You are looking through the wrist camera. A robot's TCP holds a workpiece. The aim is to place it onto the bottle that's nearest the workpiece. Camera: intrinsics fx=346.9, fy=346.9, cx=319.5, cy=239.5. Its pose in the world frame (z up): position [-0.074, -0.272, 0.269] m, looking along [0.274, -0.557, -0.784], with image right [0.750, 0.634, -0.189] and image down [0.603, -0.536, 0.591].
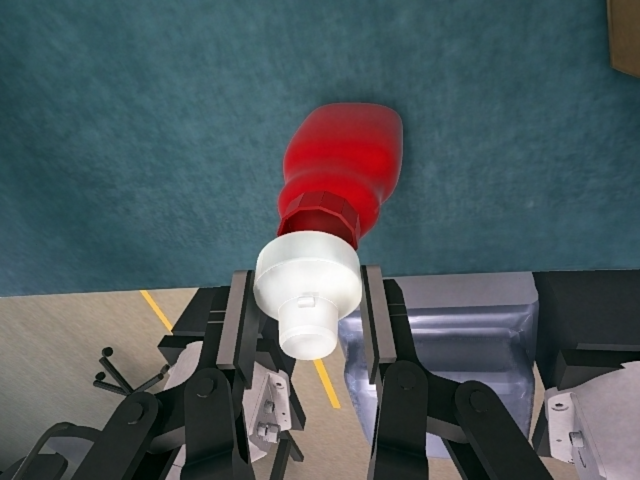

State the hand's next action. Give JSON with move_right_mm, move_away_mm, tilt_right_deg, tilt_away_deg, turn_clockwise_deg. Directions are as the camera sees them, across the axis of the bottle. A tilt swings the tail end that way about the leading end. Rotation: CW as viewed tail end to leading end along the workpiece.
{"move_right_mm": 0.0, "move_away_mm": -3.0, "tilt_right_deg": -14, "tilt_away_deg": -4, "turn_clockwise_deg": 0}

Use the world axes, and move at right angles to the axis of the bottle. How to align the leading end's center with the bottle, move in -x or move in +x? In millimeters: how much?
-x, 1.3 mm

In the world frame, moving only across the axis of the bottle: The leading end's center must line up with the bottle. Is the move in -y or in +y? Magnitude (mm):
+y, 2.7 mm

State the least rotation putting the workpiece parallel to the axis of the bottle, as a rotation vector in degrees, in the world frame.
[2, -14, 0]

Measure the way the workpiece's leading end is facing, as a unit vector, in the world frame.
[-0.24, -0.04, -0.97]
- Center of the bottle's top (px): (316, 241)
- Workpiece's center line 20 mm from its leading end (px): (308, 308)
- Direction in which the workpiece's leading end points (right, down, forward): [-0.02, -0.70, 0.72]
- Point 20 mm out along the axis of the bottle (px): (306, 271)
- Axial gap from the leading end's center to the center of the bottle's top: 14.2 mm
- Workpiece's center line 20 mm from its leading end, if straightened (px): (296, 303)
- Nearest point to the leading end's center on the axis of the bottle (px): (310, 262)
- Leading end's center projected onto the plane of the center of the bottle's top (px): (315, 246)
